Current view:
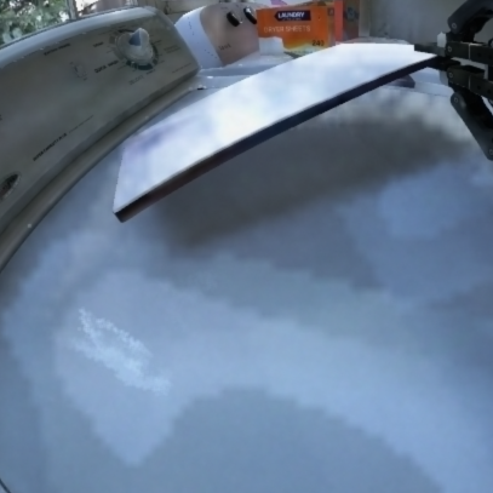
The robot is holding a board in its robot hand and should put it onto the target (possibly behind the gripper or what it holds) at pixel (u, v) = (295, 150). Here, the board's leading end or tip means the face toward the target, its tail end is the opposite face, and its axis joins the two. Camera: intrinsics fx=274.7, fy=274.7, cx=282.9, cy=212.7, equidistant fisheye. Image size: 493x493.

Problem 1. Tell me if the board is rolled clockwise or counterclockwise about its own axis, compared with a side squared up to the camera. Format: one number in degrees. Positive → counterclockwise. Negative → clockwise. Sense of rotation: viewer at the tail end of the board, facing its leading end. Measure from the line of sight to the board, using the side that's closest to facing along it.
23.7

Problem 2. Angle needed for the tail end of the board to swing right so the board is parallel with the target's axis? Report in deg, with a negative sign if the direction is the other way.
12.9

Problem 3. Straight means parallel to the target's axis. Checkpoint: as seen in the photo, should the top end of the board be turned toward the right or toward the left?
right

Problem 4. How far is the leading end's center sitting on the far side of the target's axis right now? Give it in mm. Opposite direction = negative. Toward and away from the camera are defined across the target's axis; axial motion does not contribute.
35.3

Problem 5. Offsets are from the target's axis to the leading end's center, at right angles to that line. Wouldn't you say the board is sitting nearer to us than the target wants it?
No

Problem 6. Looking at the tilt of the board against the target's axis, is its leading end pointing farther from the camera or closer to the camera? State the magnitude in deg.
1.3° closer
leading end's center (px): [279, 90]
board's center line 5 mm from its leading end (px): [278, 84]
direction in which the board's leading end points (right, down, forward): [0.30, 0.73, 0.62]
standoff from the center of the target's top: 37.6 mm
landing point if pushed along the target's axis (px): [283, 131]
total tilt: 13.0°
